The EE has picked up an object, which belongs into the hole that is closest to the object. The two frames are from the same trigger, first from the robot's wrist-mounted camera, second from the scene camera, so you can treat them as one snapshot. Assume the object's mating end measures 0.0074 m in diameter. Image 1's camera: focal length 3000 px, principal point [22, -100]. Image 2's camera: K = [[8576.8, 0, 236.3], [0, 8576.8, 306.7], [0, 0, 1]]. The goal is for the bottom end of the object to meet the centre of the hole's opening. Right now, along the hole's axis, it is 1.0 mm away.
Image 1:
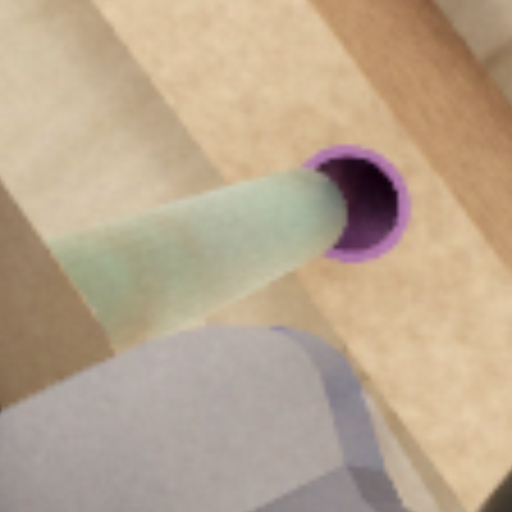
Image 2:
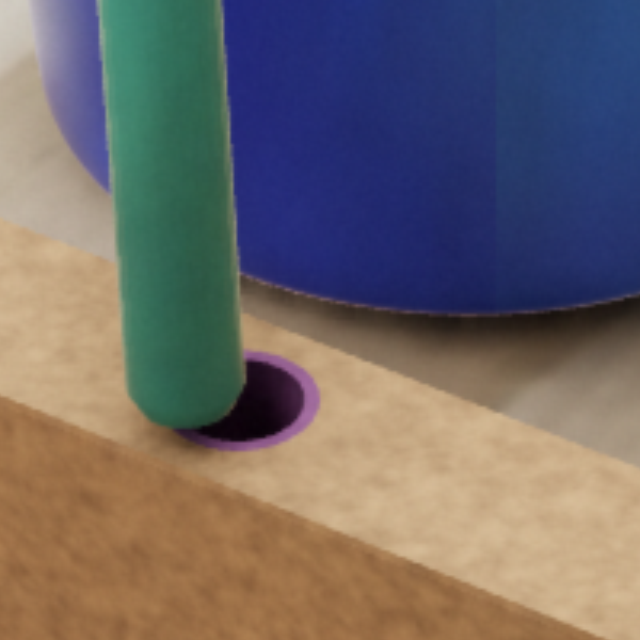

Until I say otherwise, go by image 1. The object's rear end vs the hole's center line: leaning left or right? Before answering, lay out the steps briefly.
Leading end at [303, 212]
50 mm back along its center line: [206, 250]
If it were straight, that would be at [178, 402]
The difference has a component of 24.0 px right
At about 15.13 px/mm, that's 24.0 / 15.13 = 1.6 mm
Its rear end leans asin(1.6 / 50) = 2° that way, so its leading end points left
Final answer: Right
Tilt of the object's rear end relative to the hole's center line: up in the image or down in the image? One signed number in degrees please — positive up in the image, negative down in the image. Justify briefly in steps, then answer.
Leading end at [303, 212]
50 mm back along its center line: [206, 250]
If it were straight, that would be at [178, 402]
The difference has a component of 149.2 px up in the image
At about 14.71 px/mm, that's 149.2 / 14.71 = 10.1 mm
Its rear end leans asin(10.1 / 50) = 12° that way, so its leading end points down in the image
Final answer: 12
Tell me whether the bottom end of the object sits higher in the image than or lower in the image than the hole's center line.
Lower
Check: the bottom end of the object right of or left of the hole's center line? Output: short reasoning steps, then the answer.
Leading end at [303, 212], hole at [349, 204]
Gap along the axis ≈ 1.0 mm
Pushed straight in, it lands at [305, 209]
Its miss has a component of 44.1 px left
Scale that way ≈ 12.24 px/mm
Offset = 44.1 / 12.24 = 3.6 mm
Final answer: Left
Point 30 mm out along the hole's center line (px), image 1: [287, 306]
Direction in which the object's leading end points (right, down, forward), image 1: [0.22, 0.05, 0.97]
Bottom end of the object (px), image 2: [186, 407]
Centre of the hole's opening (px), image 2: [239, 400]
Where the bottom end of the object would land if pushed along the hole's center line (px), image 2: [187, 419]
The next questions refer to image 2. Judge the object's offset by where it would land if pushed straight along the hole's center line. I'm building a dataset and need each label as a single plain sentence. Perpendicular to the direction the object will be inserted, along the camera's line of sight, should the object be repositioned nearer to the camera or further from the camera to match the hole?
It should be repositioned further from the camera.
